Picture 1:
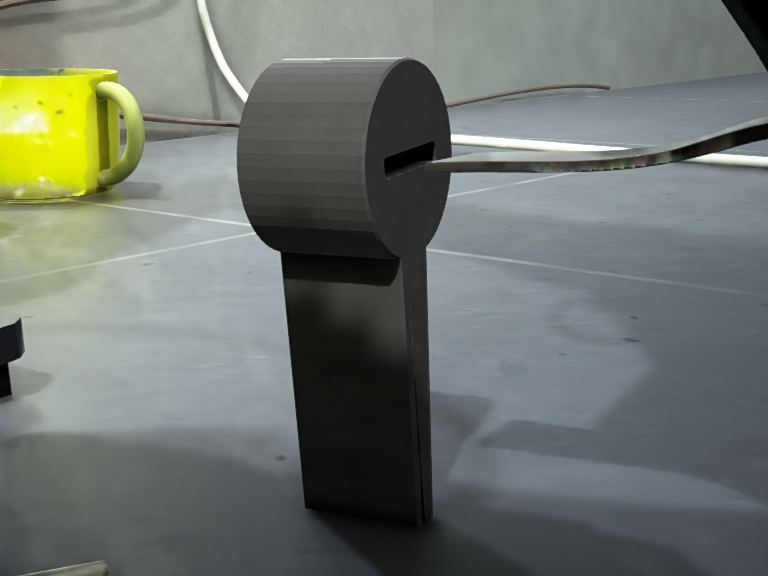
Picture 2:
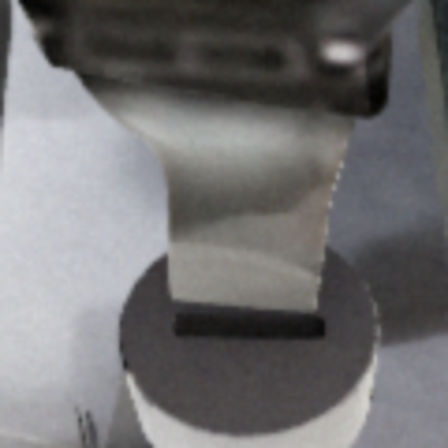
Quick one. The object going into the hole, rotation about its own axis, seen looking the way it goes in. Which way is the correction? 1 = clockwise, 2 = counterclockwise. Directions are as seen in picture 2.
2

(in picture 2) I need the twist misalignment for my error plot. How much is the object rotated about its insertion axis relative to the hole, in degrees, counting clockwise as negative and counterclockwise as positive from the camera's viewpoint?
-4°

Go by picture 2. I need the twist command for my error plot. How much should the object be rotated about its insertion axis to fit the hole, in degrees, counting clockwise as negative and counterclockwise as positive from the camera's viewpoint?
4°
